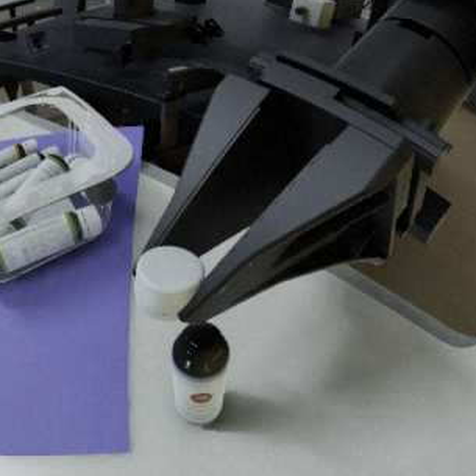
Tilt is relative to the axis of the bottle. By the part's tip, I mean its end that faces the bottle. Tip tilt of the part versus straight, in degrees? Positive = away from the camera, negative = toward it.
-7°
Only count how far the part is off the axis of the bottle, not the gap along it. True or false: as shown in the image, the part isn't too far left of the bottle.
False
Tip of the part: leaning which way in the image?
Left
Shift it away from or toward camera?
Toward
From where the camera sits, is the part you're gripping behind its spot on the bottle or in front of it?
Behind
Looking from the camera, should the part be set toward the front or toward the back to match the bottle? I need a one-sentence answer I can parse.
It should be set toward the front.
